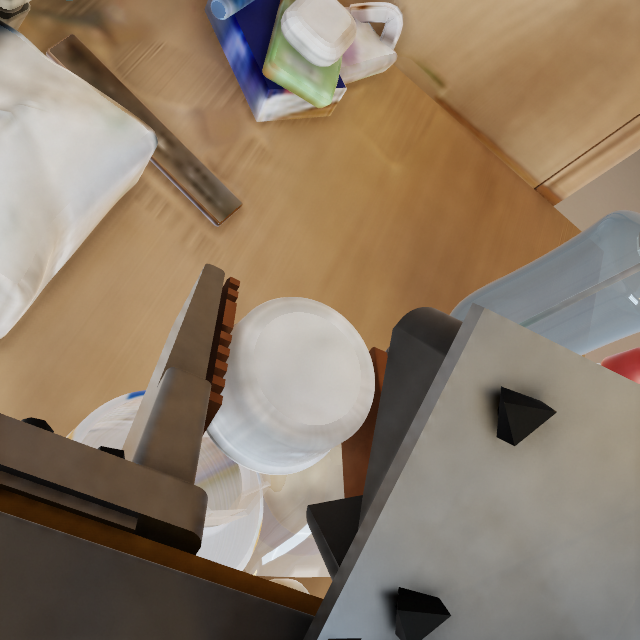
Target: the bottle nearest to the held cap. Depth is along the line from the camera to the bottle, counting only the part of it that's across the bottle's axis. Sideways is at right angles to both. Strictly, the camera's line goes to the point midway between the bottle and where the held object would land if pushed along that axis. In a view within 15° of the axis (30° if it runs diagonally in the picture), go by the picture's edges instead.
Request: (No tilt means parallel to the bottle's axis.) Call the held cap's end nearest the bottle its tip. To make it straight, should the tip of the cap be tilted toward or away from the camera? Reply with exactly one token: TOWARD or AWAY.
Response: TOWARD
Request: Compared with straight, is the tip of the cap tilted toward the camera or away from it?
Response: The tip is tilted 5° away from the camera.
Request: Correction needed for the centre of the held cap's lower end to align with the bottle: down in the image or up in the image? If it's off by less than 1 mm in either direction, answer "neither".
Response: down
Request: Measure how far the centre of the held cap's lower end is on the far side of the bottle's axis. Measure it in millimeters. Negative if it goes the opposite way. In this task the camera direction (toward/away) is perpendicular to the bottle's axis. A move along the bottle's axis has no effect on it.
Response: -4.2
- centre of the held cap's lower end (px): (270, 396)
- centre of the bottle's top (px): (225, 465)
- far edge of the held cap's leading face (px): (328, 364)
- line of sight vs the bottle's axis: 28°
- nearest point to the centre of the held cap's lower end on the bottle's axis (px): (306, 423)
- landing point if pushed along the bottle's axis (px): (194, 443)
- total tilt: 5°
